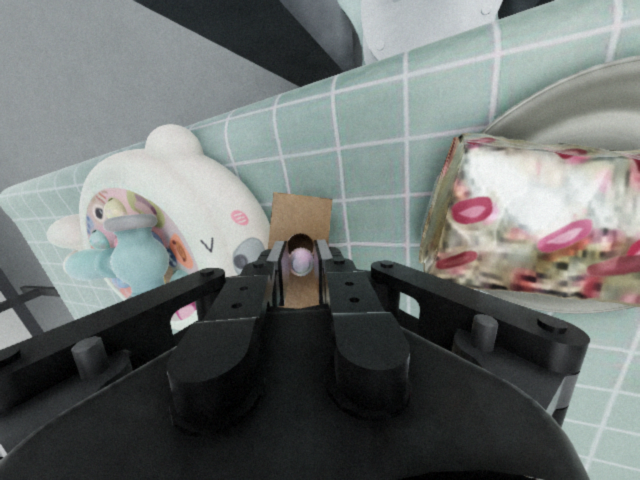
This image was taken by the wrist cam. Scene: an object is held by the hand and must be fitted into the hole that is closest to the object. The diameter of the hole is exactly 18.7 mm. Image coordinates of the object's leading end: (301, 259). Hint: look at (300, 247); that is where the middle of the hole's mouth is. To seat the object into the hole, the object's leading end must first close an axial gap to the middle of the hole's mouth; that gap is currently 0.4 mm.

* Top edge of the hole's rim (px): (300, 233)
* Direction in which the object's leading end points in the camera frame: [-0.08, -0.01, 1.00]
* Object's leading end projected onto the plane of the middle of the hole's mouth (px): (301, 259)
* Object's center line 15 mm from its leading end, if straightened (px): (301, 262)

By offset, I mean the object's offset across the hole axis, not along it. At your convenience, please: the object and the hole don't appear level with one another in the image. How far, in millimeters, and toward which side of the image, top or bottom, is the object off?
Toward the bottom, 7.8 mm

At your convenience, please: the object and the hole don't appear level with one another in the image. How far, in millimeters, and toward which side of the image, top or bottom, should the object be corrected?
Toward the top, 7.8 mm

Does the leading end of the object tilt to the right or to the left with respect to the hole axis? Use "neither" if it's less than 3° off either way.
neither

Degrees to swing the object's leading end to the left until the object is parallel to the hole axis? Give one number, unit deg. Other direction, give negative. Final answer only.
0

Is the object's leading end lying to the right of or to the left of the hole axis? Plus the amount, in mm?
Right, 0.5 mm

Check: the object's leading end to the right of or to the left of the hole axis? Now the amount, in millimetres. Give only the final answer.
Right, 0.5 mm

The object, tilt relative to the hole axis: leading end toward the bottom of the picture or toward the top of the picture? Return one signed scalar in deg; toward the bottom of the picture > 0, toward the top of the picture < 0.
1
